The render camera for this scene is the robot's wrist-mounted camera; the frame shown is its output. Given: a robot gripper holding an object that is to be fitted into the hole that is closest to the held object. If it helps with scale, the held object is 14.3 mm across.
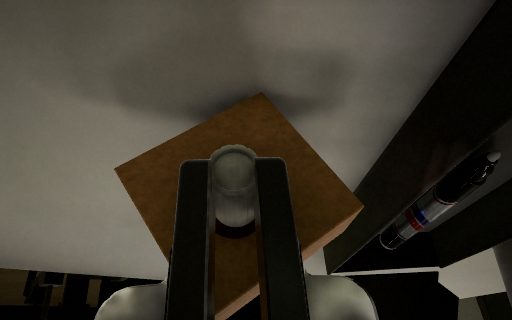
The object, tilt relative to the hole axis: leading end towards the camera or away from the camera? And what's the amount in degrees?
away, 5.9°
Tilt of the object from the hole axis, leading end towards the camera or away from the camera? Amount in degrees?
away, 5.9°
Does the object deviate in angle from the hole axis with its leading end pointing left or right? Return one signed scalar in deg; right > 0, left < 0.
0.9
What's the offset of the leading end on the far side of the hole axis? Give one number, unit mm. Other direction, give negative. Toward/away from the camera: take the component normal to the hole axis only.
0.2
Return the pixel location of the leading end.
[235, 204]
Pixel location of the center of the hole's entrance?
[234, 207]
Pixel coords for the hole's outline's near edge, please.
[234, 238]
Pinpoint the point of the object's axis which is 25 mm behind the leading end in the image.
[234, 173]
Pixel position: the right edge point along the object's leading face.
[259, 203]
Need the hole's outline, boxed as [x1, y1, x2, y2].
[202, 179, 265, 238]
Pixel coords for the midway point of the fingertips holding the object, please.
[234, 183]
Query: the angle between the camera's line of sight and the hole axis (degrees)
22.0°
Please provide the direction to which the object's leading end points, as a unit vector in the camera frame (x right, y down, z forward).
[-0.04, 0.40, 0.91]
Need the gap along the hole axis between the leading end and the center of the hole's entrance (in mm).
2.6 mm
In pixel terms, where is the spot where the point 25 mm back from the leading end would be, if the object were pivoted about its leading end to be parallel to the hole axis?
[235, 164]
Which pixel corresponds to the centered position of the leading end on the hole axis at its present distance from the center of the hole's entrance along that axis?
[234, 204]
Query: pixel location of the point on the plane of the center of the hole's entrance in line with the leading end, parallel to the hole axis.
[235, 207]
